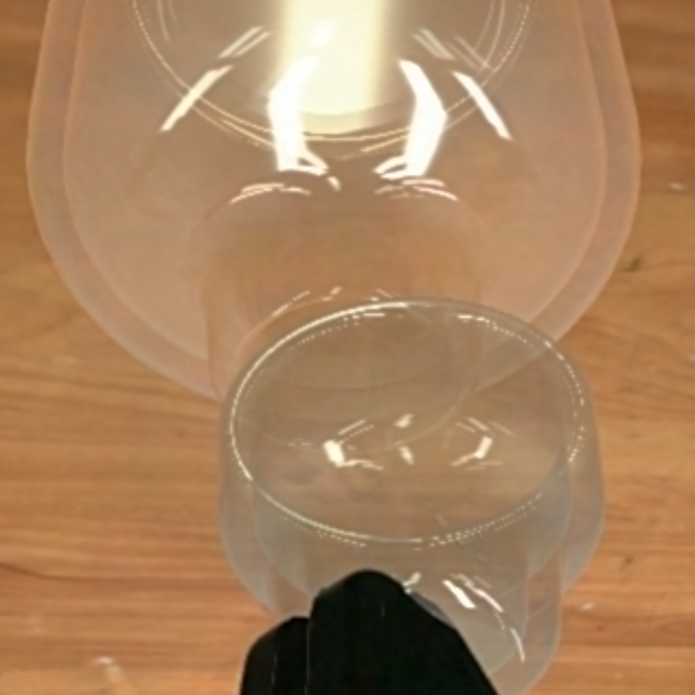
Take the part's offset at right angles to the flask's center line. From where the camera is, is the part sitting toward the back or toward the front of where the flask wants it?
front

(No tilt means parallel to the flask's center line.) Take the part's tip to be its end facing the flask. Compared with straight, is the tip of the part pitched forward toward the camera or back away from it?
The tip is pitched back away from the camera.

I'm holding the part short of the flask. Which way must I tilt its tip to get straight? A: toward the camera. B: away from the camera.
A

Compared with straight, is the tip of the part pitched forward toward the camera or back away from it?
The tip is pitched back away from the camera.

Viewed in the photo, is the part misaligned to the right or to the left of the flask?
Right
